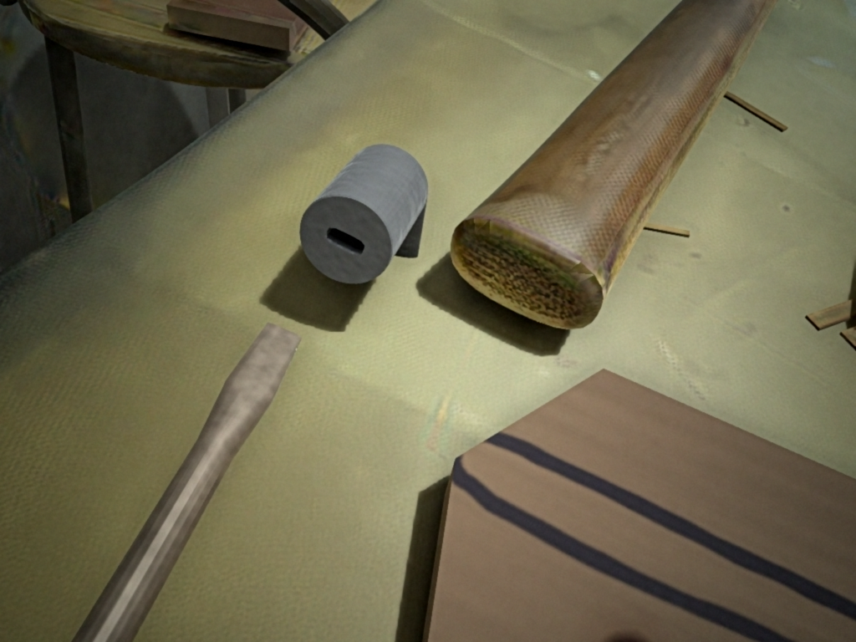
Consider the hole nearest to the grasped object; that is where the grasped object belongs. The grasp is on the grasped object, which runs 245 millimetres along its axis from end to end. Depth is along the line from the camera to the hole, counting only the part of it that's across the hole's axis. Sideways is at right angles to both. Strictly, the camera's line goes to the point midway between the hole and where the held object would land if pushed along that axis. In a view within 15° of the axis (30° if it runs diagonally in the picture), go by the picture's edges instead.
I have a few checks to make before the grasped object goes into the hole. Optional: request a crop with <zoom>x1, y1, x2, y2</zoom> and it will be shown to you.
<zoom>150, 180, 400, 430</zoom>
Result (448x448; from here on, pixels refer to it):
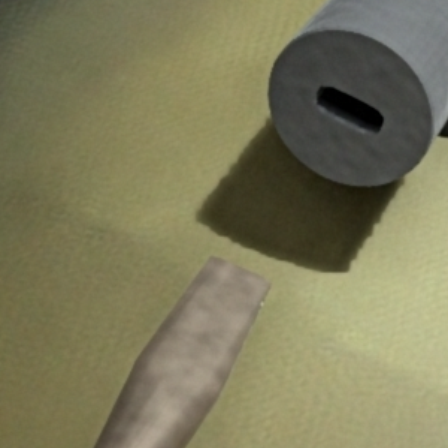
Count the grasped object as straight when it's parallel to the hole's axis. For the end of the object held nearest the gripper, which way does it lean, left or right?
right
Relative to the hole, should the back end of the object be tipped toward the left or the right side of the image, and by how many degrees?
Toward the left side, 4 degrees
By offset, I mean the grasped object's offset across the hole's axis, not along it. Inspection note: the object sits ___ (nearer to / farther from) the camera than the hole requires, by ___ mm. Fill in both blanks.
Farther from, 2.6 mm
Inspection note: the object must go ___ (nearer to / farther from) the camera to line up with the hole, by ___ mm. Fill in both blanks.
Nearer to, 2.6 mm
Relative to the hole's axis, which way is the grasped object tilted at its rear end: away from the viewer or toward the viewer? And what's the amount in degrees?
Toward, 3°
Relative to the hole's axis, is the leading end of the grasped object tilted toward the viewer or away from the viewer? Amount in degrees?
Away, 3°
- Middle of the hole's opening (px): (349, 110)
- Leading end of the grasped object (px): (239, 272)
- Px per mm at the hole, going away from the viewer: 7.0
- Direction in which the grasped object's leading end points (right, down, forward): [0.17, -0.53, 0.83]
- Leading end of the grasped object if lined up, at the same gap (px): (244, 251)
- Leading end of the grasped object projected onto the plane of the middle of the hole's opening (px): (344, 129)
